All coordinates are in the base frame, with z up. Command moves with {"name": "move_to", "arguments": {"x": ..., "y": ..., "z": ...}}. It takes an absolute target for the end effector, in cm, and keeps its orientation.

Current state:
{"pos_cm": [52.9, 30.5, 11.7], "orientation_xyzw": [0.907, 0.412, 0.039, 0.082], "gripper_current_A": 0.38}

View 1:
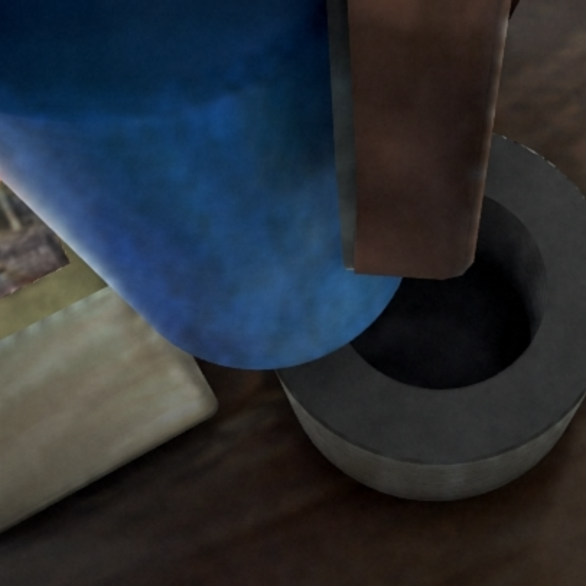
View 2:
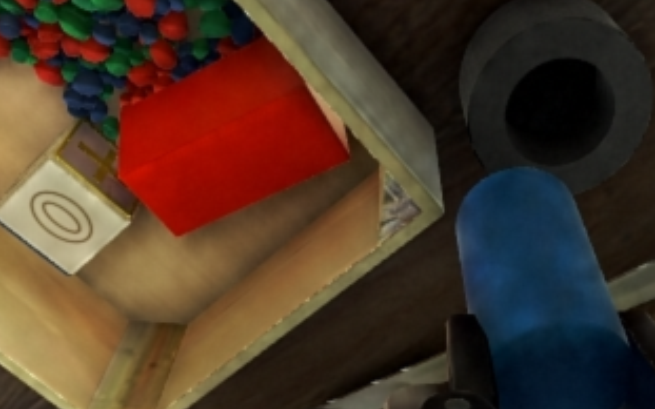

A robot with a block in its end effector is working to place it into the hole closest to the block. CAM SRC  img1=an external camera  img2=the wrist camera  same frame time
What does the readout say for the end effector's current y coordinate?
30.5
